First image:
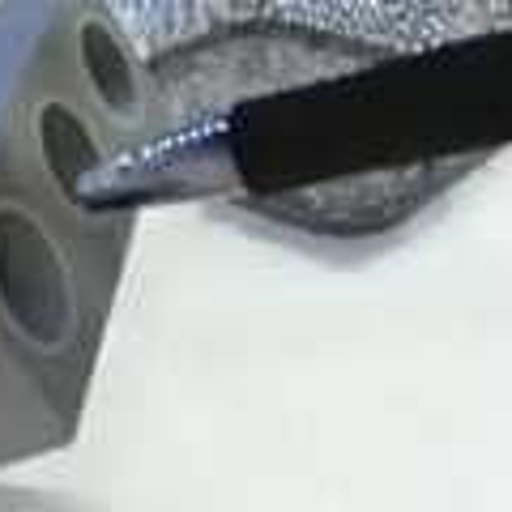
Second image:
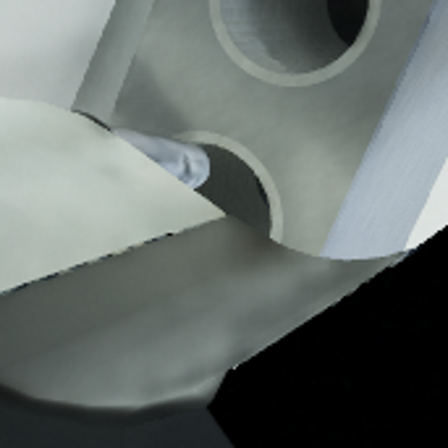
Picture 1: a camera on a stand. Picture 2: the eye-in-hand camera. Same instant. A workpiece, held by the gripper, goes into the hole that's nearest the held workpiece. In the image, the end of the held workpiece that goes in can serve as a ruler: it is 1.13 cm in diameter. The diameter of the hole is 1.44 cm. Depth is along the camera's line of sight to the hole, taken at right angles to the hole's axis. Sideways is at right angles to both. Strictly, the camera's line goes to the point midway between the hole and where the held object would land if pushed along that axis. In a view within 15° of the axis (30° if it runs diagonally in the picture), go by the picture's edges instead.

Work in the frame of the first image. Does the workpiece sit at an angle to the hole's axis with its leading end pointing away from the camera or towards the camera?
towards
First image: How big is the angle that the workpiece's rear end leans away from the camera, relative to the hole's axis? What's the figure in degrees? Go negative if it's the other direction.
+2
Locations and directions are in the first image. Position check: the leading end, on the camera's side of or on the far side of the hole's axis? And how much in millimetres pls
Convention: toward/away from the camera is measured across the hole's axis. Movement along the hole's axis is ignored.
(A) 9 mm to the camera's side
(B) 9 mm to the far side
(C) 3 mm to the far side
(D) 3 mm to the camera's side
D
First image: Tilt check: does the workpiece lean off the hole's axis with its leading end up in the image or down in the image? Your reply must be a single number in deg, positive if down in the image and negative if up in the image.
-6
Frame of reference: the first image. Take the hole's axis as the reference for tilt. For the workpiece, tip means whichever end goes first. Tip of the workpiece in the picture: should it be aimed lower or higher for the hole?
lower
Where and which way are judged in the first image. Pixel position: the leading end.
[85, 194]
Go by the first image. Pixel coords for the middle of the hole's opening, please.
[75, 159]
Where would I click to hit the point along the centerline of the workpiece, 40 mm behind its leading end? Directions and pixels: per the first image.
[433, 105]
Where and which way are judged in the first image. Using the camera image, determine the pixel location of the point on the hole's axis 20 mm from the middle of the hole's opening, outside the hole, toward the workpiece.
[230, 95]
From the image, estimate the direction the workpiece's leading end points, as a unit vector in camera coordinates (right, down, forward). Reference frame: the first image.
[-0.91, 0.17, 0.38]
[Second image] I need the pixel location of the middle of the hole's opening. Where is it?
[201, 215]
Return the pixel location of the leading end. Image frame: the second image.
[190, 165]
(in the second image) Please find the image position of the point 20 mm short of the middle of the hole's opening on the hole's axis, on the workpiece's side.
[102, 253]
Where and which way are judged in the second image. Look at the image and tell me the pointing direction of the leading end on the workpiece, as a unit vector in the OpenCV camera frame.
[0.59, 0.00, 0.81]
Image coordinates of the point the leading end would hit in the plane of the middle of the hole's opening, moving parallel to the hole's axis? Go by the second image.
[194, 164]
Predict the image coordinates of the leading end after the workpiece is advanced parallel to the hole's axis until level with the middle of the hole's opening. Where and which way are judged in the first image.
[79, 197]
